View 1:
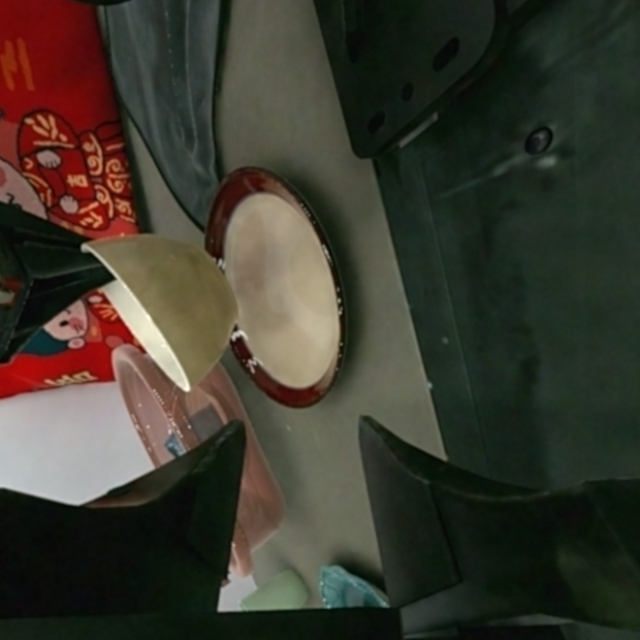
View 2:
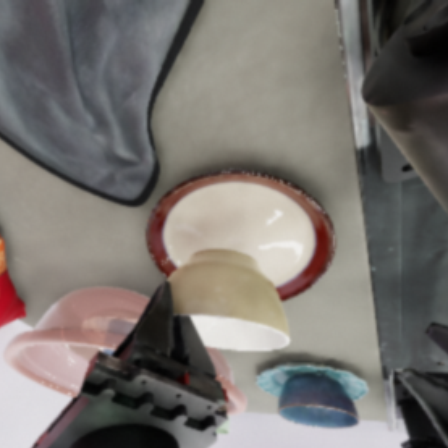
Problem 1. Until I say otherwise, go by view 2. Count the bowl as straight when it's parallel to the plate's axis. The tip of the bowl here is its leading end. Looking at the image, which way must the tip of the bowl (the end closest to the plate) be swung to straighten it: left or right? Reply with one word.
right

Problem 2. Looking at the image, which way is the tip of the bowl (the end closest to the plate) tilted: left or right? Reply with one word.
left

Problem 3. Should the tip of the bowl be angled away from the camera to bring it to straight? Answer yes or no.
yes

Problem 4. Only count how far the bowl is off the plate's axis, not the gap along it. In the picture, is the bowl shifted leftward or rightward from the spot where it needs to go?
It's shifted leftward.

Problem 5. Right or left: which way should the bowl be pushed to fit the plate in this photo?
It should be pushed to the right.

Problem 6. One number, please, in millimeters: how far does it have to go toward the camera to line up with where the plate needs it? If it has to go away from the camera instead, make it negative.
-23.0 mm
